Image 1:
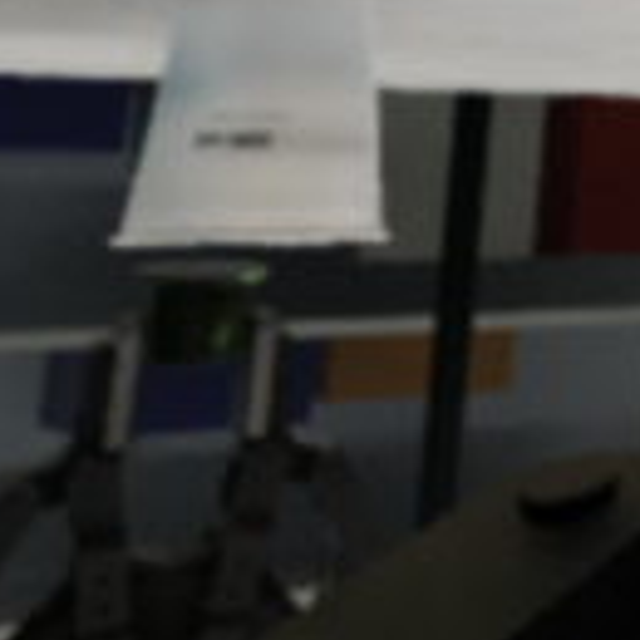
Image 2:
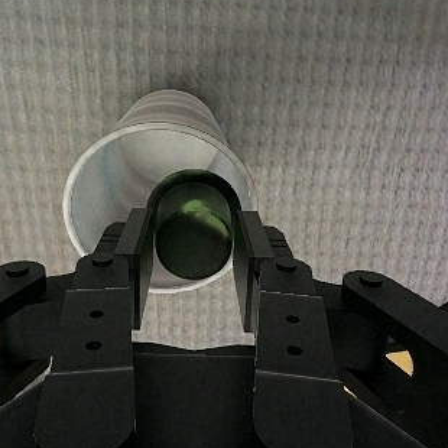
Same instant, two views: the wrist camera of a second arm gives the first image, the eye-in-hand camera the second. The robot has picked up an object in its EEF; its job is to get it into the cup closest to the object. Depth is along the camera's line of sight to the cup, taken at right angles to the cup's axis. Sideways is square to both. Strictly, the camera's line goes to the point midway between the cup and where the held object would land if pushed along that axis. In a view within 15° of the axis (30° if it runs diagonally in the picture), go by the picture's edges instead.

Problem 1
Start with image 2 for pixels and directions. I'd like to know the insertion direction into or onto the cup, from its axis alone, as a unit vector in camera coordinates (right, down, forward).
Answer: [-0.01, -0.42, 0.91]
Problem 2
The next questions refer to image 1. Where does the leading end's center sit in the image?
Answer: (202, 268)
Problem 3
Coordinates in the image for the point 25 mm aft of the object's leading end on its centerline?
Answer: (191, 348)
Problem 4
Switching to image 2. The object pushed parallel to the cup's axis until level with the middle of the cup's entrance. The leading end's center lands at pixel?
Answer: (193, 203)
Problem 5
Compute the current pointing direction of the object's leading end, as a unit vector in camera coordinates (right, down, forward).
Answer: [-0.01, -0.26, 0.96]
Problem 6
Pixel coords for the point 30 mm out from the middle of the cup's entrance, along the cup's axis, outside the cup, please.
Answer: (155, 262)
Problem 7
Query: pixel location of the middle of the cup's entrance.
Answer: (160, 215)
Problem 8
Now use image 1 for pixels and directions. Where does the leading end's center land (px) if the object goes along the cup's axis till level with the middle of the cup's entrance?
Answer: (205, 241)
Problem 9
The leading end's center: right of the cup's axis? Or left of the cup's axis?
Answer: left
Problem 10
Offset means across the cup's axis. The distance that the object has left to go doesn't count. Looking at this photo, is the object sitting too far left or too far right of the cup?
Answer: It's sitting too far left.
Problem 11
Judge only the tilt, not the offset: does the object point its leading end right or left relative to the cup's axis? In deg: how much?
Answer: right, 1 deg
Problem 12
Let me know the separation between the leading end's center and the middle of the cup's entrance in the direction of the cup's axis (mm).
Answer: 8.4 mm
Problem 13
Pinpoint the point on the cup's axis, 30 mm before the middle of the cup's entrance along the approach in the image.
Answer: (243, 337)
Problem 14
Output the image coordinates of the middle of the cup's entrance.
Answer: (254, 240)
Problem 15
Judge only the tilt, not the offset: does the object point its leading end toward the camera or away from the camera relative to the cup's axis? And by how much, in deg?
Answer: toward, 10 deg
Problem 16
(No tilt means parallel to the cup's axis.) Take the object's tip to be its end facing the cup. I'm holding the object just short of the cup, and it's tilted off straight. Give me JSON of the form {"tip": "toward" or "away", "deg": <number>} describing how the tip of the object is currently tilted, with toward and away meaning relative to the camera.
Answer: {"tip": "toward", "deg": 10}
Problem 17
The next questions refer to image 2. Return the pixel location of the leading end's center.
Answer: (193, 214)
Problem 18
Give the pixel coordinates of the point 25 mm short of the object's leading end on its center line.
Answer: (193, 242)
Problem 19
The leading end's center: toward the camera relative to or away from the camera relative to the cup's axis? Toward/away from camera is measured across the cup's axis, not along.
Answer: toward
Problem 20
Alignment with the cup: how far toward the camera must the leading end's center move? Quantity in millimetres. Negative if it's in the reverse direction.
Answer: -5.8
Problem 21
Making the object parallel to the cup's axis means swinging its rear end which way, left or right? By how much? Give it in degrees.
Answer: right, 1 deg
